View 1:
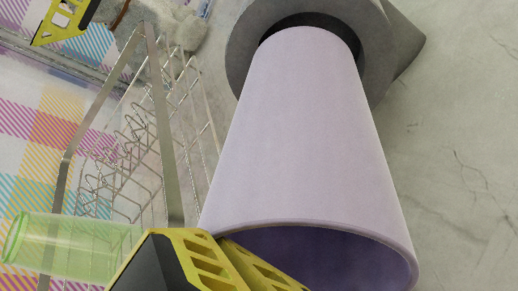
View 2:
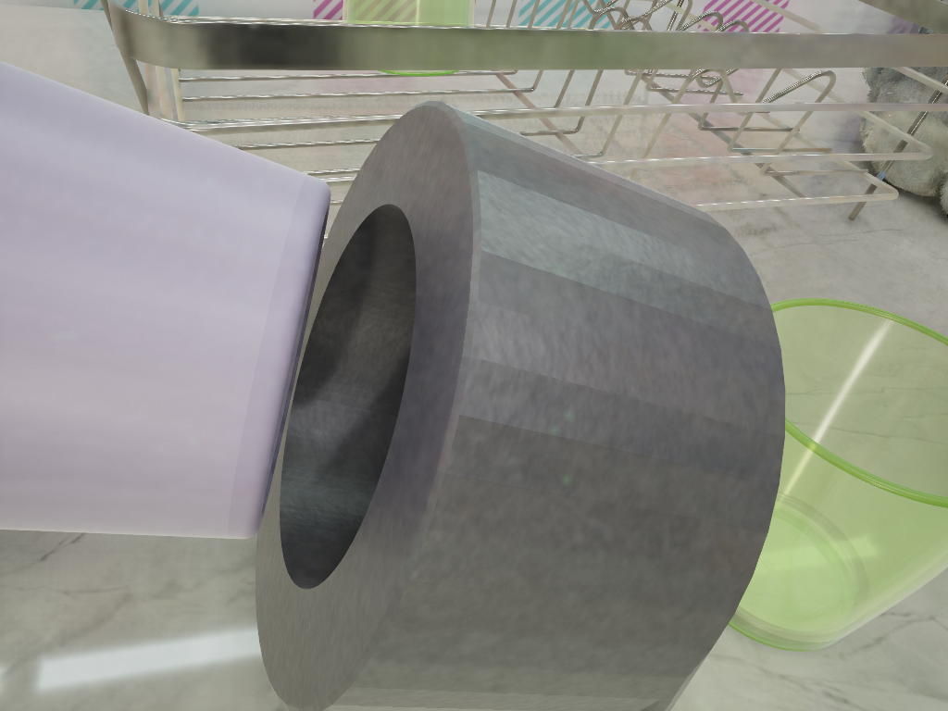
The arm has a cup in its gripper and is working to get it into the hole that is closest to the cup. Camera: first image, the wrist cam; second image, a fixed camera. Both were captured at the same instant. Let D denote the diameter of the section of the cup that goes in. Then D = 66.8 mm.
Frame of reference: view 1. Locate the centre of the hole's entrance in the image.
(308, 67)
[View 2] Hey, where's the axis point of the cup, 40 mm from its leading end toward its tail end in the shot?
(44, 308)
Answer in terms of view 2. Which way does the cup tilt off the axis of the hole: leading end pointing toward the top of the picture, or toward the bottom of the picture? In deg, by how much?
Up, 1°
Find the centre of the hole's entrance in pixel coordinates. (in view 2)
(336, 389)
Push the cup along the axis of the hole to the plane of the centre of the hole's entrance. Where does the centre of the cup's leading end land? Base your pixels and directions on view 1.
(302, 63)
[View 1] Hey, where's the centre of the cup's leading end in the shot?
(302, 69)
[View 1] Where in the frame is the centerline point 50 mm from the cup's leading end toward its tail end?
(301, 130)
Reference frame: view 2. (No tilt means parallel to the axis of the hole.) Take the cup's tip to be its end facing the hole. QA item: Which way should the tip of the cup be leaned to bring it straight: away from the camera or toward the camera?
The tip should be leaned 13° away from the camera.
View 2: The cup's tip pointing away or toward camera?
toward
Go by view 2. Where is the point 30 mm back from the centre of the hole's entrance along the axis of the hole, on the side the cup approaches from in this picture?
(159, 351)
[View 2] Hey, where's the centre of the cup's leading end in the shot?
(296, 359)
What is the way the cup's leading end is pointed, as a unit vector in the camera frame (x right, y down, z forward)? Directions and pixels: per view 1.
[0.08, -0.76, 0.65]
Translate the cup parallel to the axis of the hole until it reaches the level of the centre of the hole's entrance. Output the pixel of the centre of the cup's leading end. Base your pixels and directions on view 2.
(345, 370)
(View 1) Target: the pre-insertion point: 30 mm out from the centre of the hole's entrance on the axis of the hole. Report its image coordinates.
(307, 90)
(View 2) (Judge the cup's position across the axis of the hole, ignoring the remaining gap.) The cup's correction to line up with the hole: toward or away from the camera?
Away
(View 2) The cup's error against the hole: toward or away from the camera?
Toward
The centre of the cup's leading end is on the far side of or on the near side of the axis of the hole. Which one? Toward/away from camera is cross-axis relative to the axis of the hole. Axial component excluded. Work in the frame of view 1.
Near side
